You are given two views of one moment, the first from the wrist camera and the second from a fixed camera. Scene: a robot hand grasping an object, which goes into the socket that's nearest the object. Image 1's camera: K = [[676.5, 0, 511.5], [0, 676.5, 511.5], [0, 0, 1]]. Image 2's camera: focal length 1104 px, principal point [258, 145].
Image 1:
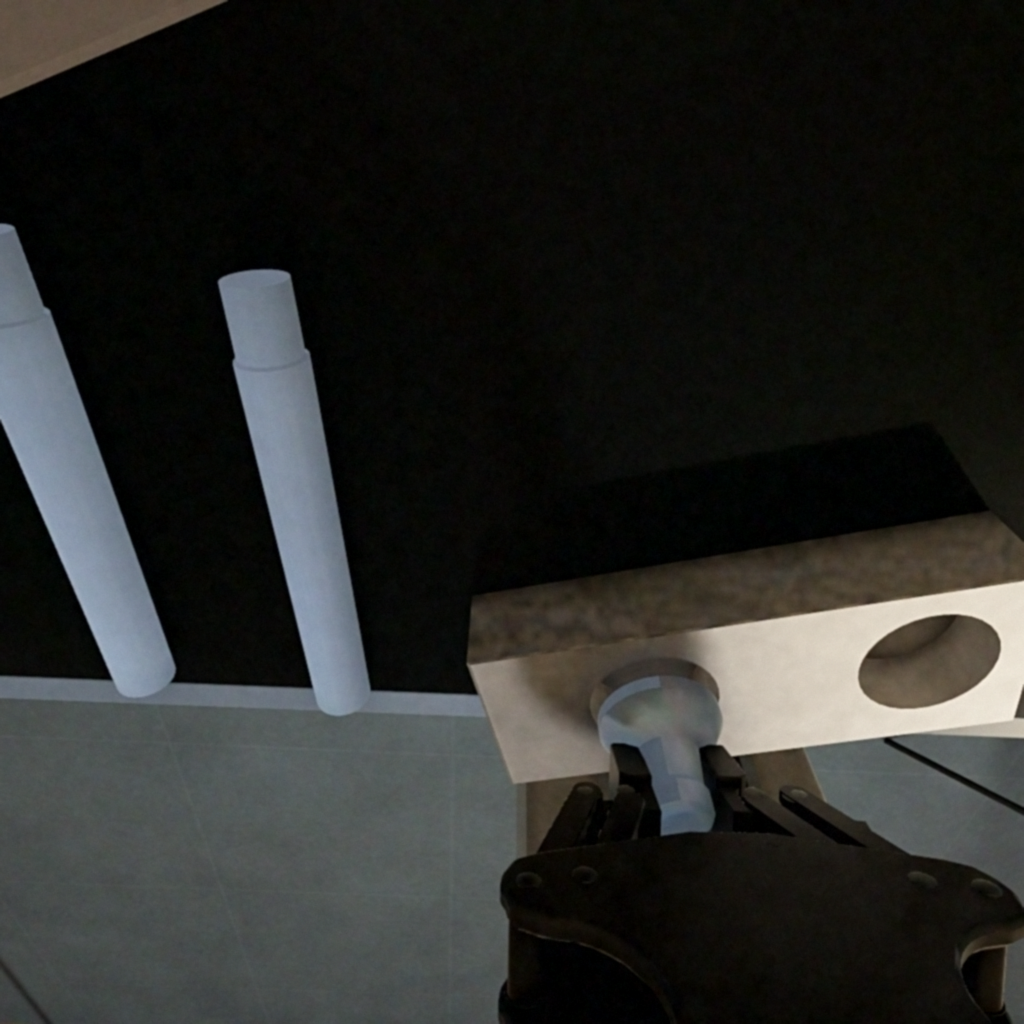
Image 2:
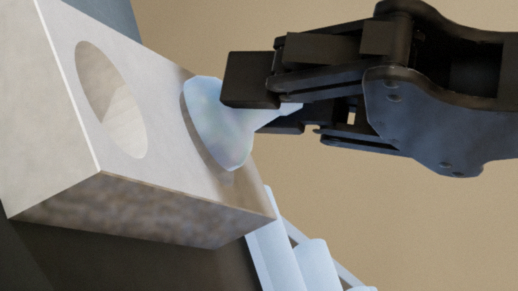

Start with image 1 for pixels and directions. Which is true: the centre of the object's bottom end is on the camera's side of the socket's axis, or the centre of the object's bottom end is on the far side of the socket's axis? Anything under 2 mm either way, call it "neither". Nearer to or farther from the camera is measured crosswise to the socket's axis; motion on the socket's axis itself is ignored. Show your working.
Image 1: leading end at [658, 718], socket at [654, 702]
Image 2: leading end at [209, 125], socket at [207, 138]
Let g be the gap along the axis, d the offset away from image 1's camera, and s the offset to the right in image 1
s ≈ 0.2 mm
In image 1 it looks 4.4 mm out along the axis: 0.77 g + 0.64 d = 4.4
In image 2 it looks -3.7 mm across the axis (down is positive): -0.97 d - 0.26 s = -3.7
Solving: g = 2.6 mm, d = 3.8 mm
=> far side
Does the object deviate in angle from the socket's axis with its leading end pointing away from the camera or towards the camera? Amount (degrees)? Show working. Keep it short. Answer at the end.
If it were straight, the object would be seen about 52° from end-on
It's seen about 51° from end-on
Its back end leans 52 - 51 = 1° towards the camera, so its leading end points away from the camera
=> away, 1°
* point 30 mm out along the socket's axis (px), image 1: [674, 796]
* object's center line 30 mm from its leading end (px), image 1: [679, 813]
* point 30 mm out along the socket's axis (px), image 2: [282, 100]
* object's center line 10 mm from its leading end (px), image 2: [234, 113]
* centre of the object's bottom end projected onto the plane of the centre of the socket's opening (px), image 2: [203, 128]
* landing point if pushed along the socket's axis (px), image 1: [656, 710]
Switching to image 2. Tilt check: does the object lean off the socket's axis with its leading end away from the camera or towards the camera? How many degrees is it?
0°
